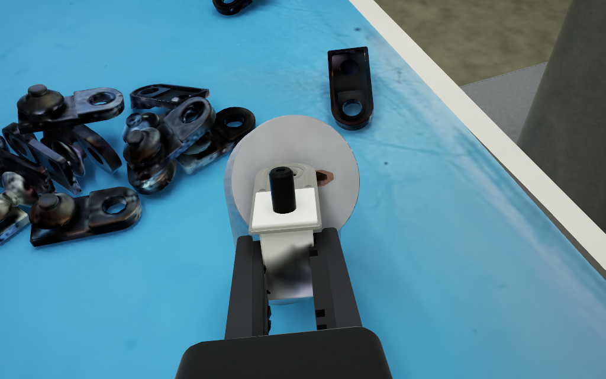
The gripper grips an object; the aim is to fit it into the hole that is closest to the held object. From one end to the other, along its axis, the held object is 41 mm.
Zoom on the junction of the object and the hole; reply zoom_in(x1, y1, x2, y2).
zoom_in(180, 50, 420, 290)
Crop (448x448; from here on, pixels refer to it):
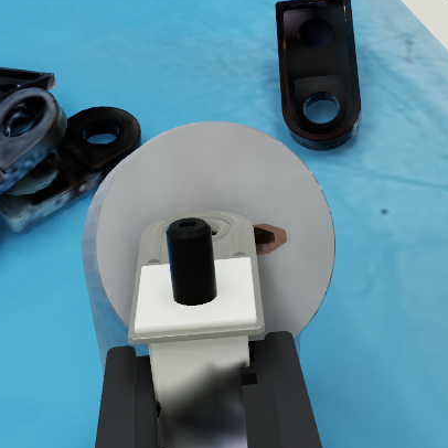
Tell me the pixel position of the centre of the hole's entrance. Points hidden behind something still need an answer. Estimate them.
(218, 245)
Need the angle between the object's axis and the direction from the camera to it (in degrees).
22
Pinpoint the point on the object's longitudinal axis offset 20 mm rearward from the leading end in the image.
(196, 266)
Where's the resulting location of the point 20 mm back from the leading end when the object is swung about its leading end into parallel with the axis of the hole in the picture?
(228, 205)
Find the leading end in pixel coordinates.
(197, 213)
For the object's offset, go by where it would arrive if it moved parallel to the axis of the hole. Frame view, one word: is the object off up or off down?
up
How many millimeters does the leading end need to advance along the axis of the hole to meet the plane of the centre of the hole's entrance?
Can't tell exactly from nearly end-on: roughly 0 to 11 mm. A look from the side would help.
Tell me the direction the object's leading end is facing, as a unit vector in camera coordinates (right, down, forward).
[-0.02, -0.41, 0.91]
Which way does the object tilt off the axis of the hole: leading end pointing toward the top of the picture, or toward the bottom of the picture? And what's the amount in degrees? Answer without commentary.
25 deg up
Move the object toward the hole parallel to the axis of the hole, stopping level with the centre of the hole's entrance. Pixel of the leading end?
(196, 214)
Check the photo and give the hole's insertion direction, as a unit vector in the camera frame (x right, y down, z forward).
[-0.24, 0.02, 0.97]
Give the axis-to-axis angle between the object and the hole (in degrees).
28
